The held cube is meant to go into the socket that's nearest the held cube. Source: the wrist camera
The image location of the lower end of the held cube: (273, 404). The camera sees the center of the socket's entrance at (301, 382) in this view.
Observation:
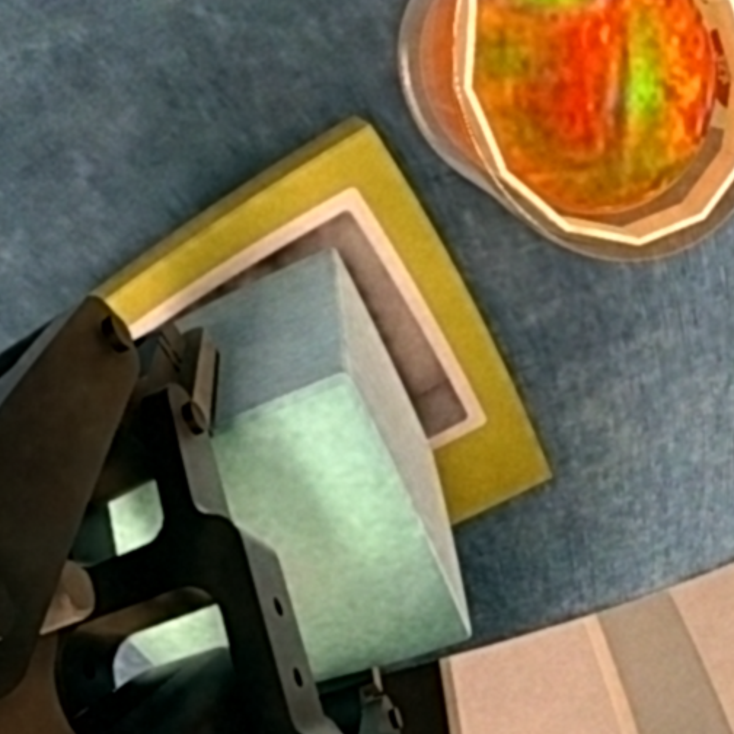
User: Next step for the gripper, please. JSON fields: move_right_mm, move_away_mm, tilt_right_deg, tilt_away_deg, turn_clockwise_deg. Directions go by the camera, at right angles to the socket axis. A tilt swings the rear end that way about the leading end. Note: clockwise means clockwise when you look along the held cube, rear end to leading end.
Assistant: {"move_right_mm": 8.0, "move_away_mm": -6.5, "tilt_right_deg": 1, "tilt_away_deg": 0, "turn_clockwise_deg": -5}
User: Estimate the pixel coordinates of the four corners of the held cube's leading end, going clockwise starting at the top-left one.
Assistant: (102, 358), (331, 241), (432, 451), (226, 529)
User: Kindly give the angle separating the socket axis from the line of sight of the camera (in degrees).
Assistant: 28.0
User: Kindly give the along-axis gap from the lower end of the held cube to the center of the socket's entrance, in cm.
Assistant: 0.16
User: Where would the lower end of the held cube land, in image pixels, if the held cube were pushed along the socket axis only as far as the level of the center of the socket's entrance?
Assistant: (273, 402)
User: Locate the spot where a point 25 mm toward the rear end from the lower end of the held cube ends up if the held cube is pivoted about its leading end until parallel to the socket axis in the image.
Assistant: (270, 454)
